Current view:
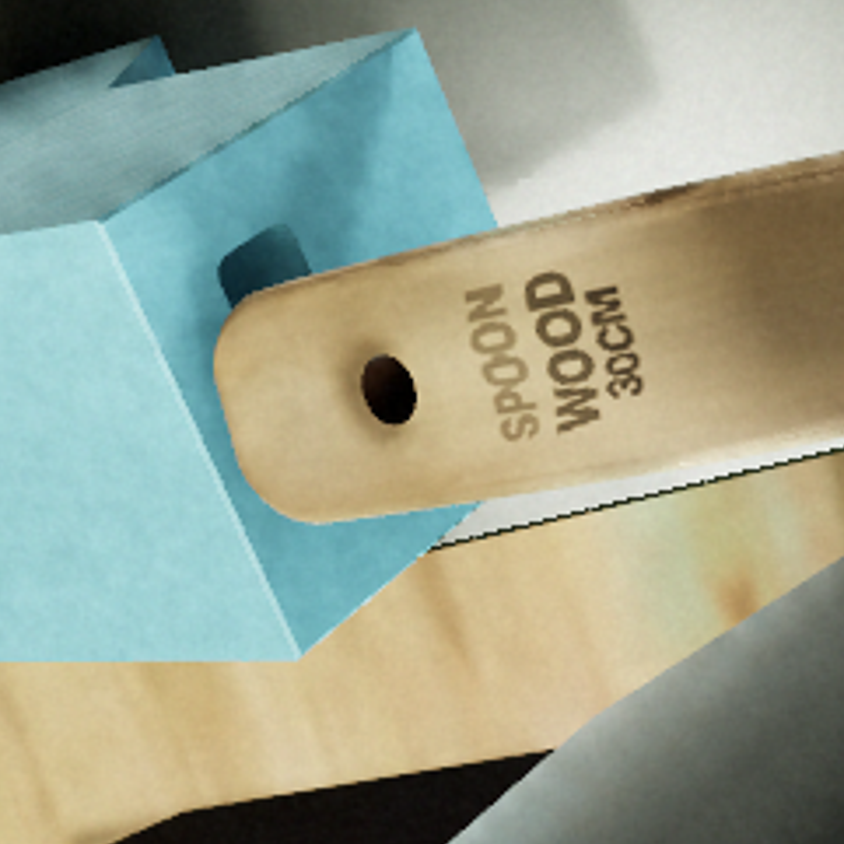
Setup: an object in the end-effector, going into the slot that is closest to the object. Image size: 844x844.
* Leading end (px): (247, 413)
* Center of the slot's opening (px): (301, 357)
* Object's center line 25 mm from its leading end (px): (446, 372)
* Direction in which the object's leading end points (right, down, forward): [-0.81, 0.19, 0.56]
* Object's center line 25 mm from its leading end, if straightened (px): (442, 396)
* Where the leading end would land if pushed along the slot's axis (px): (232, 414)

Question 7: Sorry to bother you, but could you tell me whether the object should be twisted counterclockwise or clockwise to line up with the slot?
Counterclockwise

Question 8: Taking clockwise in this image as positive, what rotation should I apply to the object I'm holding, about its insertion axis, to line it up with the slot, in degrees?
-14.2°

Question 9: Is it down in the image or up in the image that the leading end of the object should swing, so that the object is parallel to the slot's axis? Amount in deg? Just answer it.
4.7° up

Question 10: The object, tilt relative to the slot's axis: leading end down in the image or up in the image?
Down

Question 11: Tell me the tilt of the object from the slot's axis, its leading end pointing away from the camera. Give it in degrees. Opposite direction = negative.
-2.0

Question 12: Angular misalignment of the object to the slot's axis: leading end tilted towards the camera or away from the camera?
Towards

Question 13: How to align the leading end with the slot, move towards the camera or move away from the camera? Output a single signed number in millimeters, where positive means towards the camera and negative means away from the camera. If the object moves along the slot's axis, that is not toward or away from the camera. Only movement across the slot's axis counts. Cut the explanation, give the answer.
-8.8
